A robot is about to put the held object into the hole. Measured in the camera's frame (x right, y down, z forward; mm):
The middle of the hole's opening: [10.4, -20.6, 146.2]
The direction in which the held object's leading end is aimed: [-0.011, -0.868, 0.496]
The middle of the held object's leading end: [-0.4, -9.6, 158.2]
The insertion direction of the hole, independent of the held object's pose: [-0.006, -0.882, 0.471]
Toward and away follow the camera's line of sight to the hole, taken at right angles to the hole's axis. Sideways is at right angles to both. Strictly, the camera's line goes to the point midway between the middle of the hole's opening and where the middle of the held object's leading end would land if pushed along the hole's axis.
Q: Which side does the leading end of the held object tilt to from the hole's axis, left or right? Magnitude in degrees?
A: 0°
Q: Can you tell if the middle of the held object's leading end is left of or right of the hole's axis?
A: Left
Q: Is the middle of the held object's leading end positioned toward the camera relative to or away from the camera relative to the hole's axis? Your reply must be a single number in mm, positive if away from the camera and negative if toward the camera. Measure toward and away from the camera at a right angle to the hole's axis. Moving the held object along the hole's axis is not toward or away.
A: 15.3
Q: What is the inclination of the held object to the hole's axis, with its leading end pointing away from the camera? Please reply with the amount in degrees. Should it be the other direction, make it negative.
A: 2
